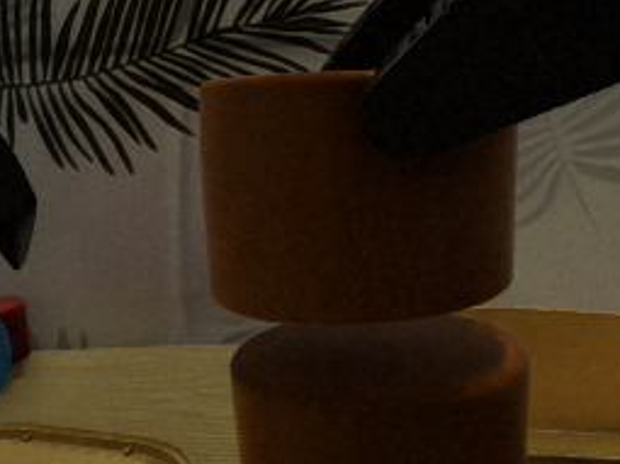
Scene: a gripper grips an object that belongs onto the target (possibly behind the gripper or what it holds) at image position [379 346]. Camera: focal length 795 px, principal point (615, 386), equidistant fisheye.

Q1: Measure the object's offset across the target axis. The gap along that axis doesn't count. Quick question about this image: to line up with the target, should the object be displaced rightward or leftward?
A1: It should be displaced rightward.
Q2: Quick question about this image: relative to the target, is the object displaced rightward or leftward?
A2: It's displaced leftward.
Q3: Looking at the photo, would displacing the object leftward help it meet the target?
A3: No
